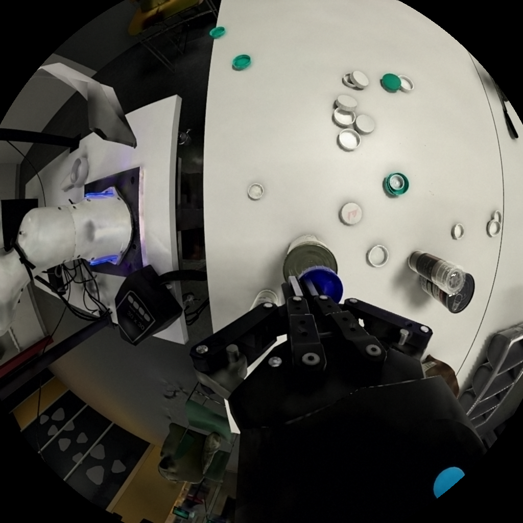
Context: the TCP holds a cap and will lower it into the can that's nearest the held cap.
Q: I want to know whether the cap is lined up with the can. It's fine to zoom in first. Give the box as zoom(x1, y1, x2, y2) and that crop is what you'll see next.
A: zoom(240, 190, 370, 320)
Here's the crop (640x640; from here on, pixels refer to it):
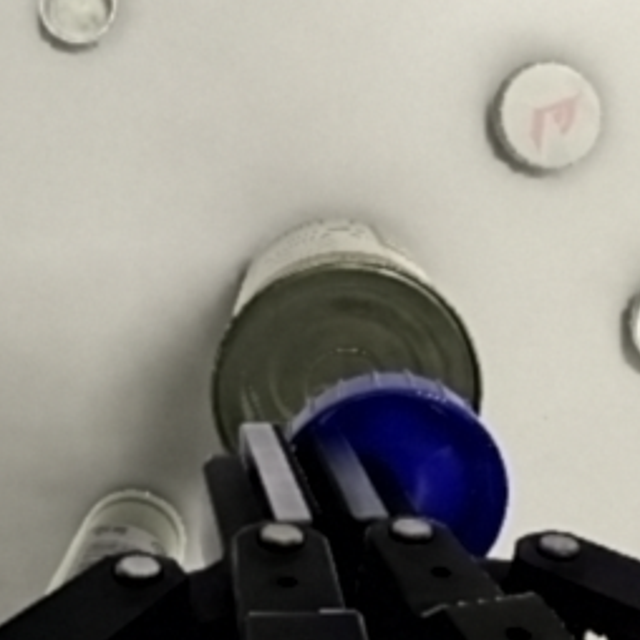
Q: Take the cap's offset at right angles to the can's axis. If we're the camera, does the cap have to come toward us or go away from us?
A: away from us
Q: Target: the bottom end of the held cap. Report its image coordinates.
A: [384, 475]
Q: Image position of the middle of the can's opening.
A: [347, 395]
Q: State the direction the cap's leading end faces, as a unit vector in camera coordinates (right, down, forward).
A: [0.18, -0.29, 0.94]
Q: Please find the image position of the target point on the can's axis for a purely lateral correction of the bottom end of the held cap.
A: [367, 550]
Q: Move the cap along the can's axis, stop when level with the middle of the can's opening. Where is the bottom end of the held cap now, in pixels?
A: [356, 343]
